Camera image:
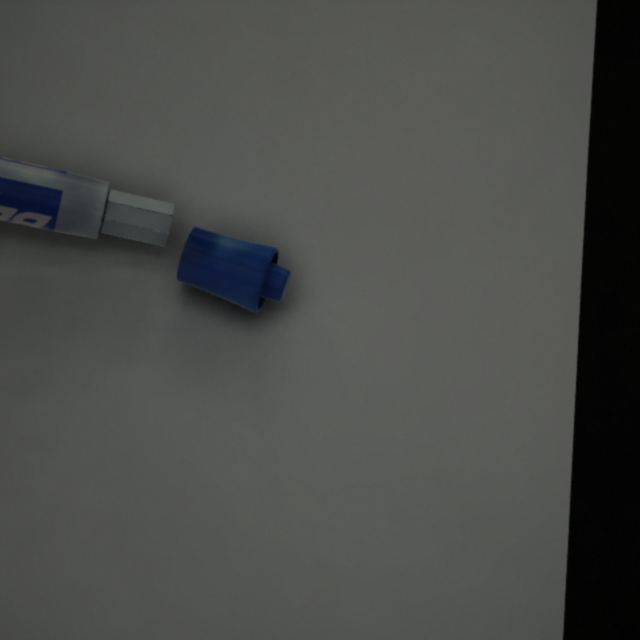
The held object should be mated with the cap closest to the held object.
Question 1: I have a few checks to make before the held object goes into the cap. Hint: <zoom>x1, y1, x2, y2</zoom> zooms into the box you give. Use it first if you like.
<zoom>0, 130, 270, 400</zoom>
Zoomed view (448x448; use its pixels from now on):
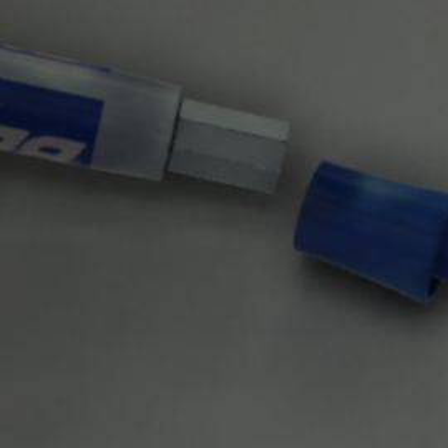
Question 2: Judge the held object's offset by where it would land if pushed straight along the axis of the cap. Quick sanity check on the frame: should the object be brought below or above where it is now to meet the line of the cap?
Below
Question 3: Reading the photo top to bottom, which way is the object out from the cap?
Toward the top
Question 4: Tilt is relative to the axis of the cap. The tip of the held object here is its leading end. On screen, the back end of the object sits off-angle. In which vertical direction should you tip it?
Up
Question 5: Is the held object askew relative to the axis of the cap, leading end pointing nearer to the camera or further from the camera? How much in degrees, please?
further, 14°
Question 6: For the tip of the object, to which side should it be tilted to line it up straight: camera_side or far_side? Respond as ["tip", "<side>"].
["tip", "camera_side"]
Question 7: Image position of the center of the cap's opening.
[310, 205]
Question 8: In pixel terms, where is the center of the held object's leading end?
[280, 157]
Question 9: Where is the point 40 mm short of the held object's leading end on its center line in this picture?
[44, 106]
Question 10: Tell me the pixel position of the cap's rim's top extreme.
[323, 164]
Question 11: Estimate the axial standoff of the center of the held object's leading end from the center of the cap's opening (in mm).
7.6 mm
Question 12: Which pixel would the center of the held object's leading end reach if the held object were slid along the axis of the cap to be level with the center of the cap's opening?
[323, 171]
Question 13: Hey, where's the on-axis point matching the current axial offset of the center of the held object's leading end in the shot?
[267, 191]
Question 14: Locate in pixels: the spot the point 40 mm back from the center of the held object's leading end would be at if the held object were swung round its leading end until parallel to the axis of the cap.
[58, 84]
